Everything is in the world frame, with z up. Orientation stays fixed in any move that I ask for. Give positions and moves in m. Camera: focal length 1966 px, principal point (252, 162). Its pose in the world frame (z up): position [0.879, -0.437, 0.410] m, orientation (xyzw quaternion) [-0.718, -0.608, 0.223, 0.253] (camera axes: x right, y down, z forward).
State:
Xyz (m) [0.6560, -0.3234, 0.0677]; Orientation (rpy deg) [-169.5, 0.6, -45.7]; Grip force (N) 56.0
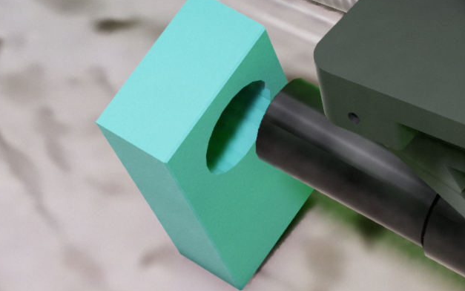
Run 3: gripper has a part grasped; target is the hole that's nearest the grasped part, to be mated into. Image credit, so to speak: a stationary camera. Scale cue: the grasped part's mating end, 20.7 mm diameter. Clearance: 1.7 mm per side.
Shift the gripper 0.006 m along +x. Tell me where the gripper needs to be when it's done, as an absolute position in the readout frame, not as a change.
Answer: [0.6620, -0.3234, 0.0677]
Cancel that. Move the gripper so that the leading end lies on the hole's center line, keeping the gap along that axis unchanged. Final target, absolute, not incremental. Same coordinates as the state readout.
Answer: [0.6588, -0.3264, 0.0620]
